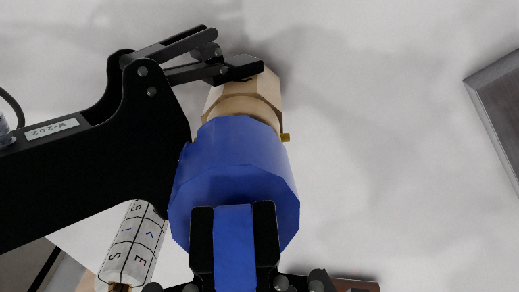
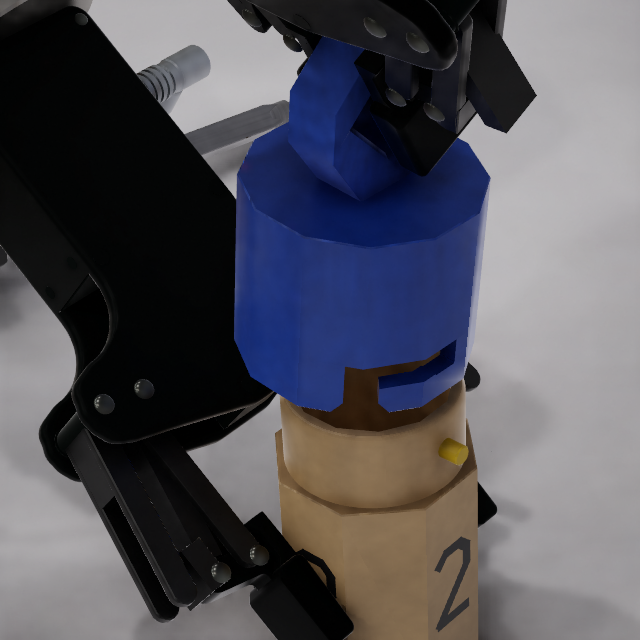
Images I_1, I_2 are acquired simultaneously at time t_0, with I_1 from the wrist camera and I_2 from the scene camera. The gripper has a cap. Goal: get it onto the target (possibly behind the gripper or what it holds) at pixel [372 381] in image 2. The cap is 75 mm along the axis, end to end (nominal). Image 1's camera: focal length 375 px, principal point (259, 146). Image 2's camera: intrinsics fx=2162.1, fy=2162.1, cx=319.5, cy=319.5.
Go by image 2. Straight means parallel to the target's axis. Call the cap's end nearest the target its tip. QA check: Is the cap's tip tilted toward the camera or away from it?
The tip is tilted 2° away from the camera.
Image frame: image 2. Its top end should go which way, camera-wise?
Away from the camera.
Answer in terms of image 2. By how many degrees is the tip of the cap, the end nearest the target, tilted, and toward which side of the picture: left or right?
5° to the left
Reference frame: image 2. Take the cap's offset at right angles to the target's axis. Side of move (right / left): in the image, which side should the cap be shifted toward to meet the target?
Right
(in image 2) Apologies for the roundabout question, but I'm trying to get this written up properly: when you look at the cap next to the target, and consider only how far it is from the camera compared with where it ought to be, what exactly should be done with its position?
Move it closer to the camera
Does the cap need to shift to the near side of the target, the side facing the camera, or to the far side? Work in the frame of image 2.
near
